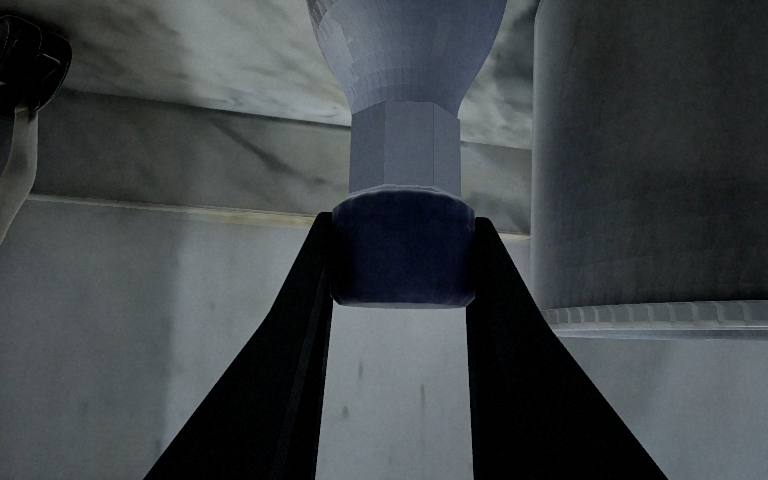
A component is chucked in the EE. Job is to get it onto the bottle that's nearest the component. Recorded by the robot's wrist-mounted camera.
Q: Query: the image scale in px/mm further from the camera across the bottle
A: 1.1
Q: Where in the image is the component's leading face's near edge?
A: [403, 186]
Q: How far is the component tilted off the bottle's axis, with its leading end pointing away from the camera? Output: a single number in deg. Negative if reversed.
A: -1
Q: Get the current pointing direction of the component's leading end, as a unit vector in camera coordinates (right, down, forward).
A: [0.02, -0.98, 0.19]
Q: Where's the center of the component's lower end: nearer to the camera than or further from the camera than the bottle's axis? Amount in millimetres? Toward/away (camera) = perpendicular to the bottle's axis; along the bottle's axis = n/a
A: nearer, 4 mm
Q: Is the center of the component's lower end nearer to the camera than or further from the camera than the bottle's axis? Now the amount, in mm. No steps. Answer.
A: nearer, 4 mm
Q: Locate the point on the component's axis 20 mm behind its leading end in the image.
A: [402, 289]
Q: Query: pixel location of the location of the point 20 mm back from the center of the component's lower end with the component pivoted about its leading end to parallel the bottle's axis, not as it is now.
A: [401, 289]
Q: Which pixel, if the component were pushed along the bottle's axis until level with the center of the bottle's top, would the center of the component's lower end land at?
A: [403, 197]
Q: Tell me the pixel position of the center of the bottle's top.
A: [402, 202]
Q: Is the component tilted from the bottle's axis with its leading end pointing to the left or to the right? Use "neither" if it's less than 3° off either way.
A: neither
